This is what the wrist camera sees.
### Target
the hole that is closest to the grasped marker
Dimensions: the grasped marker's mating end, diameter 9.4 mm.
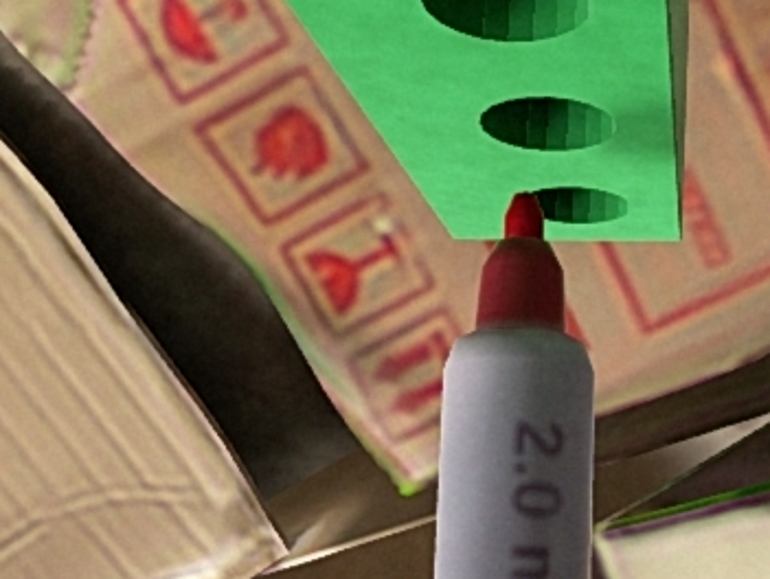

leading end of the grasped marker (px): [525, 191]
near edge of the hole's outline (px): [549, 96]
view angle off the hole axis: 67.3°
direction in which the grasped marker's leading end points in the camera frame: [0.04, -0.98, 0.17]
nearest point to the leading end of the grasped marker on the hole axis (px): [543, 192]
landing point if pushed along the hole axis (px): [529, 124]
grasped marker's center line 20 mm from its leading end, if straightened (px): [514, 370]
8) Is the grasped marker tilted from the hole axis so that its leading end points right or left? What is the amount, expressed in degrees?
1.5° left
